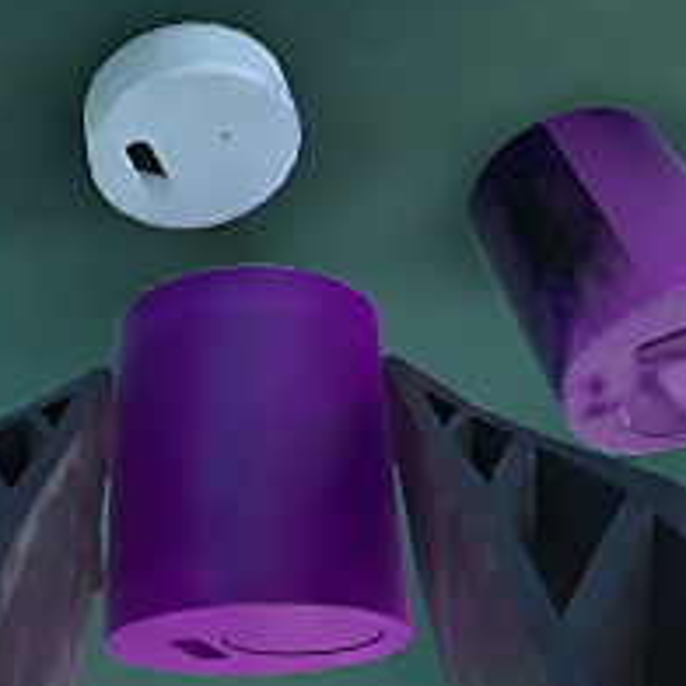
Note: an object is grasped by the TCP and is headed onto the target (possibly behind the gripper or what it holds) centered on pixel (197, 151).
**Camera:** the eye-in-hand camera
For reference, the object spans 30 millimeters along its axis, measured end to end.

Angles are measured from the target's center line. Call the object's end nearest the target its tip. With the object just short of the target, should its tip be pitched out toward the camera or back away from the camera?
Back away from the camera

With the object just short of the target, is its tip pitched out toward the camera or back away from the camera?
Out toward the camera

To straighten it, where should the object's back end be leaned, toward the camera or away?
It should be leaned toward the camera.

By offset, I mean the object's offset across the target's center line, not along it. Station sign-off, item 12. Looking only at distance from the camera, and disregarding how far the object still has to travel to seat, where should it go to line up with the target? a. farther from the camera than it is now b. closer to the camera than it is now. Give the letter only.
b

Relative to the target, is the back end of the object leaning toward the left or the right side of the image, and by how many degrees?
Toward the left side, 11 degrees

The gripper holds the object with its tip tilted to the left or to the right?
The tip is tilted to the right.

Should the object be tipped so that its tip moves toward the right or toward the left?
Its tip should move toward the left.

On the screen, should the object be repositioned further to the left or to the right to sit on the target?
It should be repositioned further to the left.
